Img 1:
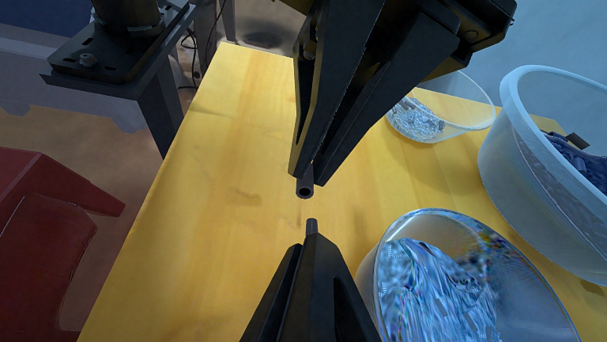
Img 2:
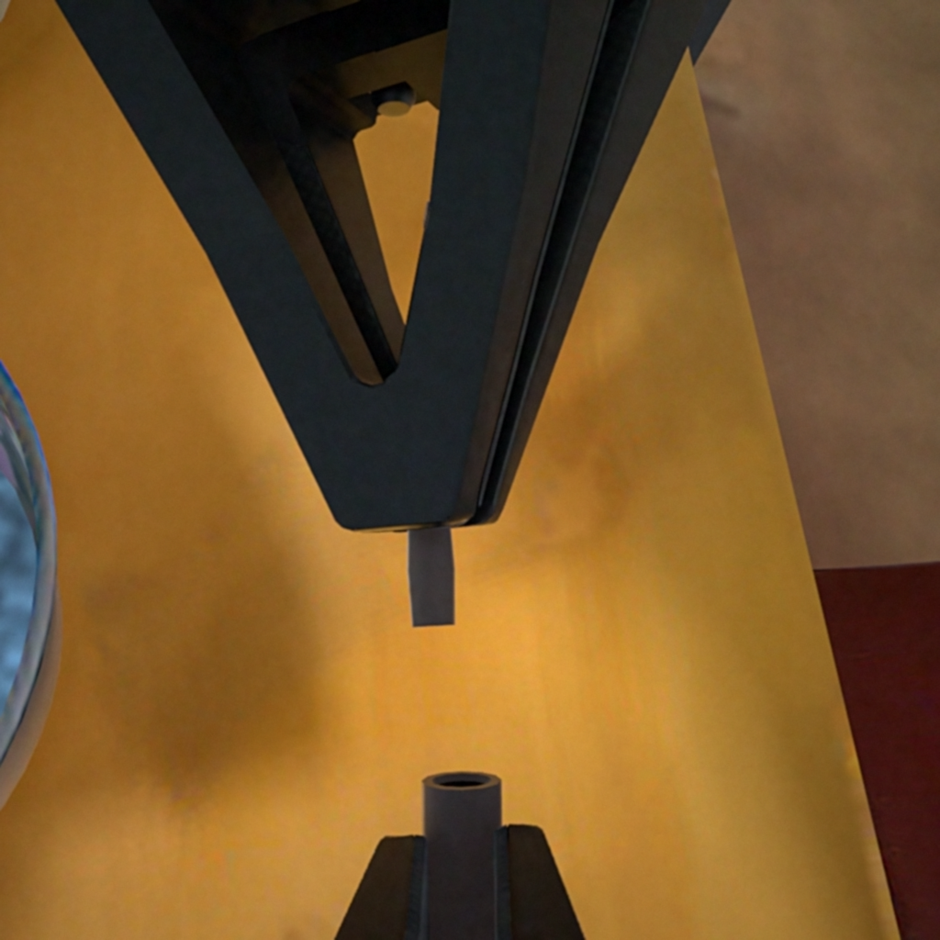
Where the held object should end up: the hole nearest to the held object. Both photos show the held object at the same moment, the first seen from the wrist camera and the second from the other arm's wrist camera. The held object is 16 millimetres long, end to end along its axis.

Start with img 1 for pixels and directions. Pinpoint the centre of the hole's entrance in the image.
(304, 192)

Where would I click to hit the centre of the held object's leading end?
(311, 221)

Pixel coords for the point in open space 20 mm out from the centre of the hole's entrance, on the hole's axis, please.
(303, 228)

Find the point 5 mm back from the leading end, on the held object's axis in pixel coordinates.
(311, 231)

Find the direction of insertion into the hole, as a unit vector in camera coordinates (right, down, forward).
[0.04, -0.63, 0.77]

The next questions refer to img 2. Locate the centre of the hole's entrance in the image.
(461, 780)

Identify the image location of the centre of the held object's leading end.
(433, 626)

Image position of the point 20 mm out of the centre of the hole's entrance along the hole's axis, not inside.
(462, 592)

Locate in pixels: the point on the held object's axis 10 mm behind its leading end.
(429, 533)

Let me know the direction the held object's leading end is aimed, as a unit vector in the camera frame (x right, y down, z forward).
[0.05, 0.98, -0.17]

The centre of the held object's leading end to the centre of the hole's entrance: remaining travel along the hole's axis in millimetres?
16.4 mm

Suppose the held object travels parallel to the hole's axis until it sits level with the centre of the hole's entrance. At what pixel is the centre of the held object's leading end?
(432, 784)

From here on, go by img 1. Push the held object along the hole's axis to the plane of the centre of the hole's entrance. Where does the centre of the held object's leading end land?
(312, 192)

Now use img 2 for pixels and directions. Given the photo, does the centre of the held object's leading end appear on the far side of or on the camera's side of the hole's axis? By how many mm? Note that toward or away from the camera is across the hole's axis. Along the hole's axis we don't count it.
1.5 mm to the camera's side

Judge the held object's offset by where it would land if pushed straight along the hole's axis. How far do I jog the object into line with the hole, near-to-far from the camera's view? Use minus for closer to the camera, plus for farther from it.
+1.5 mm

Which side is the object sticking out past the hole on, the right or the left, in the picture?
left

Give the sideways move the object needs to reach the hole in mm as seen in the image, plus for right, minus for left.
+3.0 mm

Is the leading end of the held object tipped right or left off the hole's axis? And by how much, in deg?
3° right

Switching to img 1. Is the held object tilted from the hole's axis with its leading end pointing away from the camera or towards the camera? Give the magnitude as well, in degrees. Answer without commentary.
5° towards
